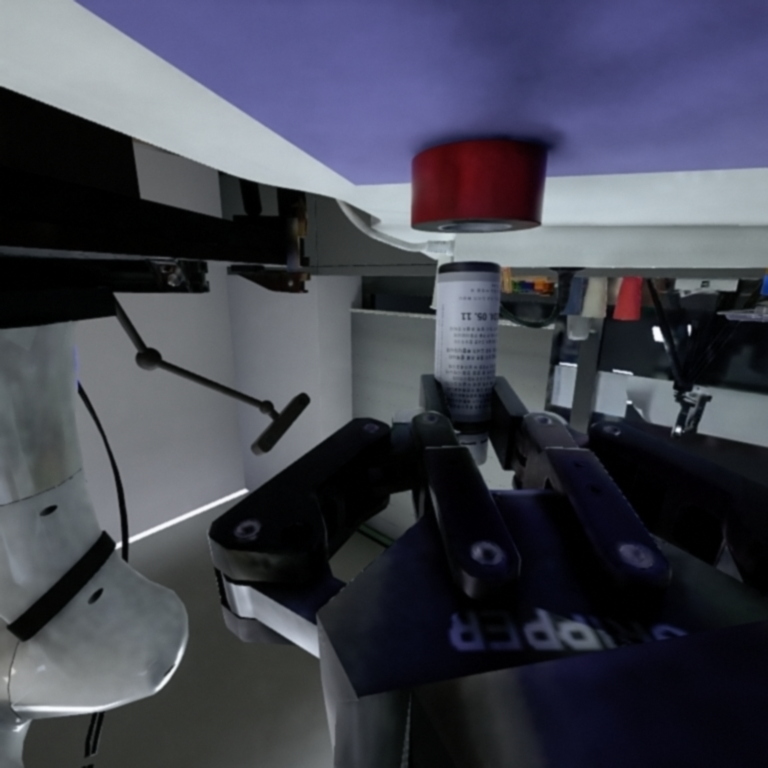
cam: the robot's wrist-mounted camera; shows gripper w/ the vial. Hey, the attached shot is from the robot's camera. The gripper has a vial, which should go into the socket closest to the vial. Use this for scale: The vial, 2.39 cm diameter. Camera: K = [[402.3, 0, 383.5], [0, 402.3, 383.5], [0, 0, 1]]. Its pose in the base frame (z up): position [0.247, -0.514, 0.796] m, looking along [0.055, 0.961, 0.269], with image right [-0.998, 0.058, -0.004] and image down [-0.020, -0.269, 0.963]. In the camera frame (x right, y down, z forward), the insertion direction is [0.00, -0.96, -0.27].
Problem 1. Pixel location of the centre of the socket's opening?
[474, 227]

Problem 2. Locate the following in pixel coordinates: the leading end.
[469, 264]

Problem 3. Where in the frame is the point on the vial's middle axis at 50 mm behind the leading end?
[463, 392]

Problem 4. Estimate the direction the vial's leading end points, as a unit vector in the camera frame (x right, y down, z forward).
[0.01, -0.98, -0.18]

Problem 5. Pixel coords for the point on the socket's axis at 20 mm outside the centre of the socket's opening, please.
[471, 278]

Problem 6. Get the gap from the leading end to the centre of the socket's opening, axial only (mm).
14.7 mm

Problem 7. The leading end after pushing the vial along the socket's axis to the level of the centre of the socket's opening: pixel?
[472, 223]

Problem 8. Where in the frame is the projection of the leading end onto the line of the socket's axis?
[472, 265]

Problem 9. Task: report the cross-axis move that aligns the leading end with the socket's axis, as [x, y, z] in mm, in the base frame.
[-3.4, 16.0, 0.0]

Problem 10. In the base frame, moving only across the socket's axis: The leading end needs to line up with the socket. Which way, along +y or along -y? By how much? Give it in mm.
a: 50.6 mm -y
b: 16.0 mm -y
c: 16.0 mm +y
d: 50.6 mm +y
c

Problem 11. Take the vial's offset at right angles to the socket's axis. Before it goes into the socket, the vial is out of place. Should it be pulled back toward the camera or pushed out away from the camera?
Pushed out

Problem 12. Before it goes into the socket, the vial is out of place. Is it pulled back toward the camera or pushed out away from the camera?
Pulled back

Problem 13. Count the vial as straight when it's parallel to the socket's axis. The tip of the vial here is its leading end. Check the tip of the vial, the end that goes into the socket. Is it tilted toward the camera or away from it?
Away from it

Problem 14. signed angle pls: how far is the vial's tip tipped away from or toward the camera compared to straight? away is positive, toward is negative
+5°

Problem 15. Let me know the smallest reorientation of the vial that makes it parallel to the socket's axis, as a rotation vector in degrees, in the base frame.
[-5, 0, 0]

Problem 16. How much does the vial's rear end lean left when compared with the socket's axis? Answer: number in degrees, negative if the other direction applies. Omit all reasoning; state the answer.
-1

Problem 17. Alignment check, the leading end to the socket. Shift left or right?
Right

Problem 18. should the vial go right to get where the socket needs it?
yes
